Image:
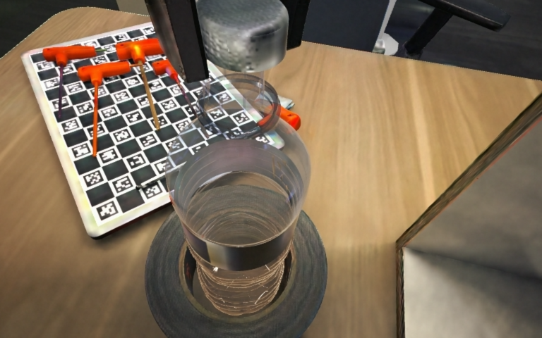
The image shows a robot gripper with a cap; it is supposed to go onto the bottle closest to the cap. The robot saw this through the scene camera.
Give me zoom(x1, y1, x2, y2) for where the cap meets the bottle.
zoom(160, 0, 300, 140)
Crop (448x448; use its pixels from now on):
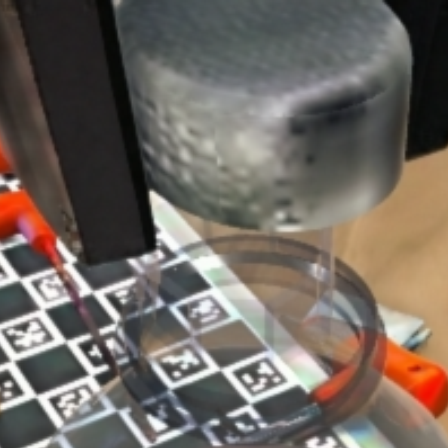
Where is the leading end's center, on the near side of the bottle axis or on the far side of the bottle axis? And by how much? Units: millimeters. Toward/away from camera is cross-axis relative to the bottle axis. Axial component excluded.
1.4 mm to the far side
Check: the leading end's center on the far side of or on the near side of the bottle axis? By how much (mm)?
1.4 mm to the far side
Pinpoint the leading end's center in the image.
(266, 144)
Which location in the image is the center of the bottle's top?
(234, 243)
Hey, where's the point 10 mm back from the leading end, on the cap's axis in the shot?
(268, 39)
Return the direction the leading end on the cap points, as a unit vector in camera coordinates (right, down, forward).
[-0.09, 0.57, 0.81]
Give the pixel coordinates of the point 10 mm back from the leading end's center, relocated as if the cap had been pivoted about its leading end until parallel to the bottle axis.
(265, 38)
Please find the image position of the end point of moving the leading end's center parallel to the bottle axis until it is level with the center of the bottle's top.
(267, 234)
